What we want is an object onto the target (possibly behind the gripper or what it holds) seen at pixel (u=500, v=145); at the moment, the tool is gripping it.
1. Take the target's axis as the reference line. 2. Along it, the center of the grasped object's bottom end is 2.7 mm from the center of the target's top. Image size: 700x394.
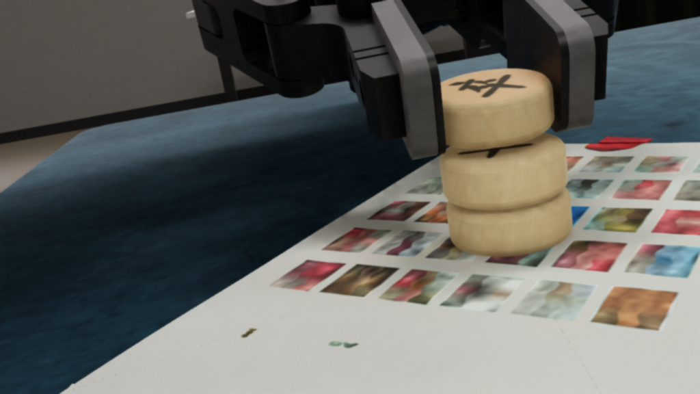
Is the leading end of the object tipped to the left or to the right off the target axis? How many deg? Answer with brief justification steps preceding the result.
Leading end at (492, 129)
10 mm back along its center line: (487, 83)
If it were straight, that would be at (486, 82)
The difference has a component of 0.7 px to the right
At about 4.99 px/mm, that's 0.7 / 4.99 = 0.1 mm
Its top leans asin(0.1 / 10) = 1° that way, so its leading end points to the left
Answer: Left, 1 deg

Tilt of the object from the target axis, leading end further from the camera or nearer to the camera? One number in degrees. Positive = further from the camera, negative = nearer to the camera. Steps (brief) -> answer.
Leading end at (492, 129)
10 mm back along its center line: (487, 83)
If it were straight, that would be at (486, 82)
The difference has a component of 0.8 px nearer to the camera
At about 0.86 px/mm, that's 0.8 / 0.86 = 0.9 mm
Its top leans asin(0.9 / 10) = 5° that way, so its leading end points further from the camera
Answer: 5

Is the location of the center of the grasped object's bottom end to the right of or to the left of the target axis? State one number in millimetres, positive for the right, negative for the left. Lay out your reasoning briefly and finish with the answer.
Leading end at (492, 129), target at (500, 145)
Gap along the axis ≈ 2.7 mm
Pushed straight on, it lands at (493, 141)
Its miss has a component of 6.1 px to the left
Scale that way ≈ 4.92 px/mm
Offset = 6.1 / 4.92 = 1.2 mm
Answer: -1.2

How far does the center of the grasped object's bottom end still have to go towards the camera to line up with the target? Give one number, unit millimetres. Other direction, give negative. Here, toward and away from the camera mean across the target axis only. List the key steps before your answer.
Leading end at (492, 129), target at (500, 145)
Gap along the axis ≈ 2.7 mm
Pushed straight on, it lands at (493, 141)
Its miss has a component of 4.4 px further from the camera
Scale that way ≈ 1.22 px/mm
Offset = 4.4 / 1.22 = 3.6 mm
Answer: 3.6

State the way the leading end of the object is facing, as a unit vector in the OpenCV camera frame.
[0.17, 0.91, 0.38]

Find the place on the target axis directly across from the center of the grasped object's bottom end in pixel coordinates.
(498, 132)
